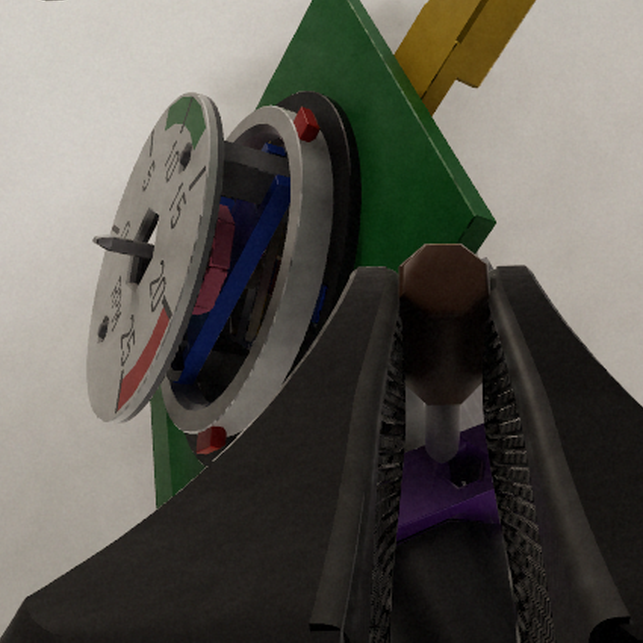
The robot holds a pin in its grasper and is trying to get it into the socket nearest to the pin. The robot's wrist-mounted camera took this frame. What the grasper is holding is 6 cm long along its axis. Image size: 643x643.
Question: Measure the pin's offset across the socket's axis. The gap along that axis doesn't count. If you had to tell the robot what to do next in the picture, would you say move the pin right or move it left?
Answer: I'd say move it right.
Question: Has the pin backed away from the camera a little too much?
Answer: Yes
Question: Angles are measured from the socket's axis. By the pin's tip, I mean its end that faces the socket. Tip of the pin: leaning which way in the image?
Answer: Left
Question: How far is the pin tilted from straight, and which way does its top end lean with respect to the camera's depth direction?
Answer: 13 degrees, top end toward the camera
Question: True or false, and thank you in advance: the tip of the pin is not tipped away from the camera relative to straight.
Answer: False
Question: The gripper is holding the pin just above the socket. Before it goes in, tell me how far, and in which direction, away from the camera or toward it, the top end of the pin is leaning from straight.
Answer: 13 degrees, toward the camera
